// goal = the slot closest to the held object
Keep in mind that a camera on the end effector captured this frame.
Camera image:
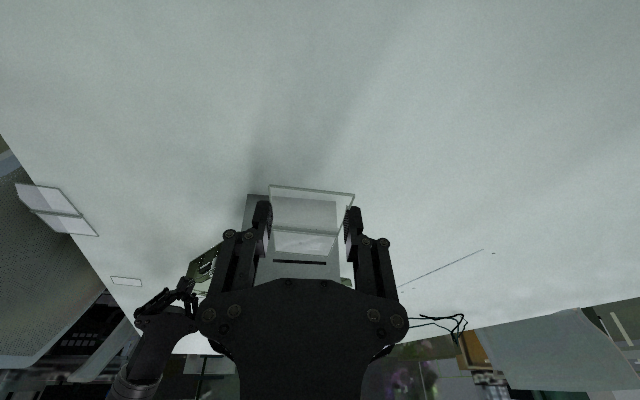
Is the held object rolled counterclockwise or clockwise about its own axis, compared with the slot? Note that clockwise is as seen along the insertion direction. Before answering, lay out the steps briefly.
Across its leading end, its midline runs from (275, 251) to (328, 256)
Matched to the slot, that would run from (274, 252) to (328, 254)
So it's rolled about 4° clockwise
Answer: Clockwise
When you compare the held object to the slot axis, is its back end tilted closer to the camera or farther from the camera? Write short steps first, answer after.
If it were straight, the held object would be seen about 24° from end-on
It's seen about 19° from end-on
Its back end leans 24 - 19 = 5° closer to the camera, so its leading end points farther from the camera
Answer: Closer
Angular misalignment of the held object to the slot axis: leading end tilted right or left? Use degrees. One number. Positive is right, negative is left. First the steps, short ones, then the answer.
Leading end at (302, 253)
50 mm back along its center line: (305, 232)
If it were straight, that would be at (309, 227)
The difference has a component of 2.5 px left
At about 1.34 px/mm, that's 2.5 / 1.34 = 1.9 mm
Its back end leans asin(1.9 / 50) = 2° that way, so its leading end points right
Answer: 2
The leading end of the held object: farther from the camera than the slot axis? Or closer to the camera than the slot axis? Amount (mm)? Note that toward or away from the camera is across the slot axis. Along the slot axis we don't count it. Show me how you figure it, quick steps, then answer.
Leading end at (302, 253), slot at (299, 262)
Gap along the axis ≈ 13.6 mm
Pushed straight in, it lands at (300, 259)
Its miss has a component of 2.5 px farther from the camera
Scale that way ≈ 1.01 px/mm
Offset = 2.5 / 1.01 = 2.5 mm
Answer: 2.5 mm farther
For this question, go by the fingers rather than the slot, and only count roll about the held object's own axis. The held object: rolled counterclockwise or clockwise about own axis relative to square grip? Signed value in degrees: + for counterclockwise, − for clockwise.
-2
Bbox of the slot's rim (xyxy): [272, 259, 326, 264]
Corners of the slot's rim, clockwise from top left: (272, 259), (326, 261), (326, 264), (272, 262)
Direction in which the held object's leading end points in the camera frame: [-0.11, 0.50, 0.86]
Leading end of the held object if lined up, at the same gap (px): (301, 256)
